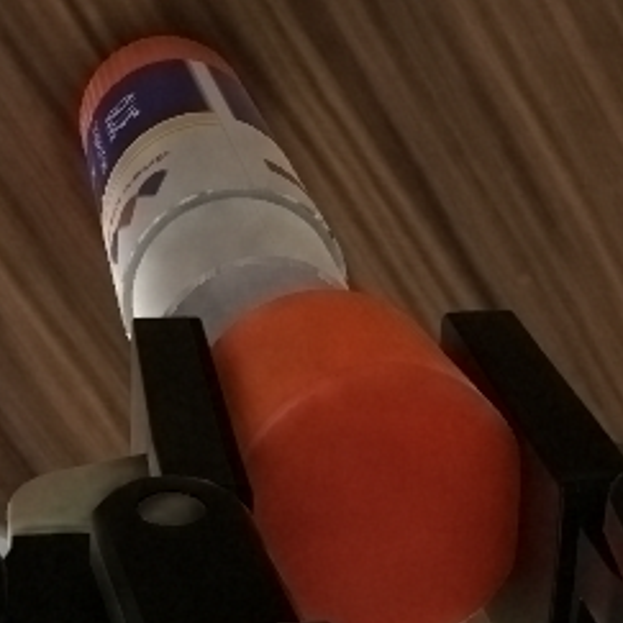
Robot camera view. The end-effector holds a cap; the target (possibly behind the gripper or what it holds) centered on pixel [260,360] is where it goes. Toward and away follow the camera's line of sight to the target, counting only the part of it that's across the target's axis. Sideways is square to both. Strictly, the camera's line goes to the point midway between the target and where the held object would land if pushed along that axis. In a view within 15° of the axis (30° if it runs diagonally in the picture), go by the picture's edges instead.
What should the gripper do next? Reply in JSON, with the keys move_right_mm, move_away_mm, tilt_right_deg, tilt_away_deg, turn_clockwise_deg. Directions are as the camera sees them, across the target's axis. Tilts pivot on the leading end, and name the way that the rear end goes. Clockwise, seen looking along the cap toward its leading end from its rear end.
{"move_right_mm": -3.1, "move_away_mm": -1.7, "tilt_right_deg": -3, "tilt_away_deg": 6, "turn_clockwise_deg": 0}
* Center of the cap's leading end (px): (319, 419)
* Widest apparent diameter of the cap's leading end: 272 px
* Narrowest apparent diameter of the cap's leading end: 252 px
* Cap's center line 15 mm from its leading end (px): (352, 472)
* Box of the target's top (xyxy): [149, 255, 371, 461]
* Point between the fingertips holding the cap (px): (317, 403)
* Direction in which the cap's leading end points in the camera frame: [-0.08, -0.25, 0.96]
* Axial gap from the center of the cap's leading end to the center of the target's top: 14 mm
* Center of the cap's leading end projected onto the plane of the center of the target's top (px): (293, 362)
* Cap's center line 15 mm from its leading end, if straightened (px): (350, 490)
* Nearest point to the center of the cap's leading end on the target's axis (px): (283, 417)
